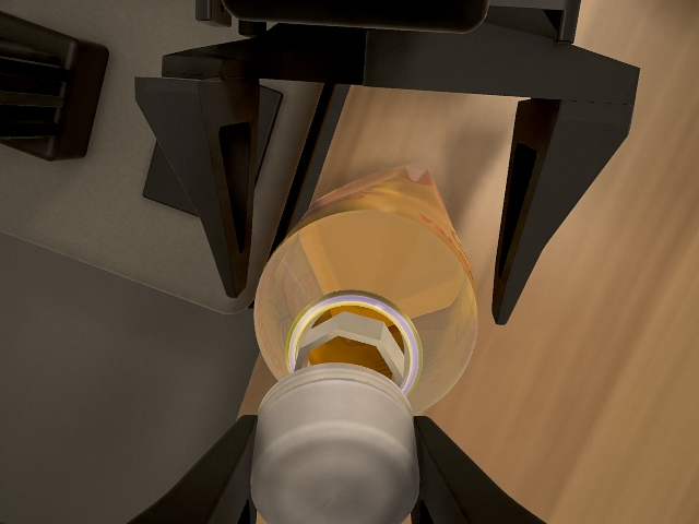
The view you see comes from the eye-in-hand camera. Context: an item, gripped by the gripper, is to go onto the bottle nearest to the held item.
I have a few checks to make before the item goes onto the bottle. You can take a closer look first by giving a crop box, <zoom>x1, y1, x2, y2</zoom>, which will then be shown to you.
<zoom>210, 274, 460, 524</zoom>
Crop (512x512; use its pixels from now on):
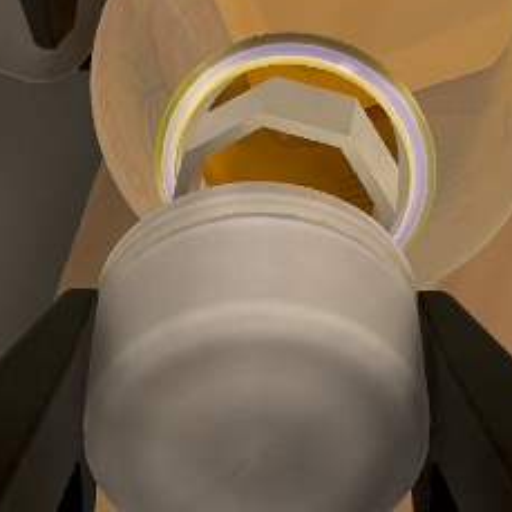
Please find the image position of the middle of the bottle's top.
[278, 224]
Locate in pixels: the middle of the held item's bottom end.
[256, 313]
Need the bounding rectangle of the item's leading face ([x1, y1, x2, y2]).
[94, 181, 418, 431]
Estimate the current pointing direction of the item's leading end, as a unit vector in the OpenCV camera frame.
[-0.02, -0.45, 0.89]
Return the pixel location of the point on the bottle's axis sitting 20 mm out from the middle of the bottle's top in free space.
[251, 318]
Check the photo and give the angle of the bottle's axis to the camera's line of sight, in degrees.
24.7
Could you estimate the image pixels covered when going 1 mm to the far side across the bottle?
9.1
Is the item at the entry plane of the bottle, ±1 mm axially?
No
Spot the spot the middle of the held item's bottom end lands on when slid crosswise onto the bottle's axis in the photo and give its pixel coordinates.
[261, 282]
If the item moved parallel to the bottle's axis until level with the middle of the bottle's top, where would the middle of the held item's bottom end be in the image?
[273, 252]
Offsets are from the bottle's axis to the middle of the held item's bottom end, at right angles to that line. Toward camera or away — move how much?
3 mm toward the camera.
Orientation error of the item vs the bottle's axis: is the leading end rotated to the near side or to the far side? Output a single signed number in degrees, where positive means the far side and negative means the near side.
-11.9
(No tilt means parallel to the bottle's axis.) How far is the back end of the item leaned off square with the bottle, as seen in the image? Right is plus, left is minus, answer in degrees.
10.8°
